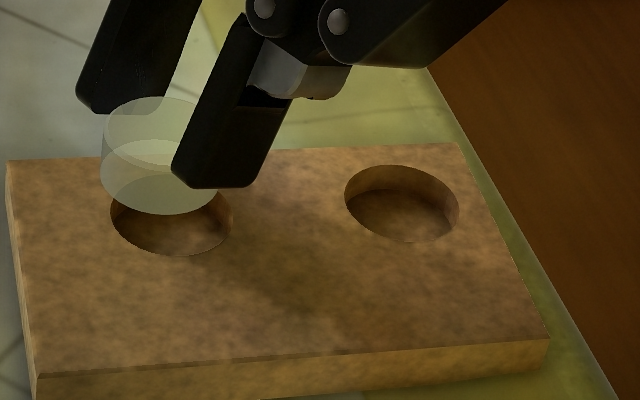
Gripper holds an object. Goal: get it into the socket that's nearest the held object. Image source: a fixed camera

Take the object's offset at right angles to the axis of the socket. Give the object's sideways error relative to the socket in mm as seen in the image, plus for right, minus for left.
-3.6 mm

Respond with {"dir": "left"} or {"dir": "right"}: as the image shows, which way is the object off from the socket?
{"dir": "left"}

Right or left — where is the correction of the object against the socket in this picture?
Right

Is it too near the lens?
No

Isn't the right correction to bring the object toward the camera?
Yes

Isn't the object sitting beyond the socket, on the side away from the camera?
Yes
